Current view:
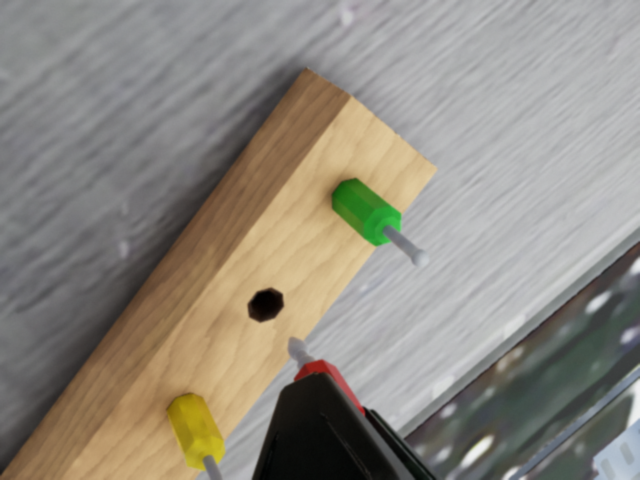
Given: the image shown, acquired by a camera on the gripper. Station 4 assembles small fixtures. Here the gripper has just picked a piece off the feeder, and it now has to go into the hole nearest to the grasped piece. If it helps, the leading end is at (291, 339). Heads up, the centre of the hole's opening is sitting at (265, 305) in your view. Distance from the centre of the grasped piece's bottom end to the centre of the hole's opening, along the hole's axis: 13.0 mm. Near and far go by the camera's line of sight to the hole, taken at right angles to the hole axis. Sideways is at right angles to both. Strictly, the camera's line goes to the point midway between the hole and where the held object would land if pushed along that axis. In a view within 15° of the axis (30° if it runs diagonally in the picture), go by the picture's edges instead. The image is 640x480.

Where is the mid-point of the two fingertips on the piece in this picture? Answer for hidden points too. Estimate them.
(351, 386)
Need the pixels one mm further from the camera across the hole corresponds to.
3.4
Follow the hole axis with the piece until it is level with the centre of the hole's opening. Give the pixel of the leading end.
(270, 309)
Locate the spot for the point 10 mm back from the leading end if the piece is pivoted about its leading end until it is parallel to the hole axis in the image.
(310, 365)
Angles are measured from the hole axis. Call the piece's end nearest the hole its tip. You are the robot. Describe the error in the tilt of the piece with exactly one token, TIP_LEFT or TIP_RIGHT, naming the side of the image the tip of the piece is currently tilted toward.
TIP_RIGHT
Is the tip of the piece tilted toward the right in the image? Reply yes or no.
yes
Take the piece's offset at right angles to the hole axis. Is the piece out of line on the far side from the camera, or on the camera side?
On the far side from the camera, 1.9 mm.
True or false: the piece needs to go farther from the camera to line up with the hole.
False
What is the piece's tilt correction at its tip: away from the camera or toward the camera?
The tip needs 8° toward the camera.
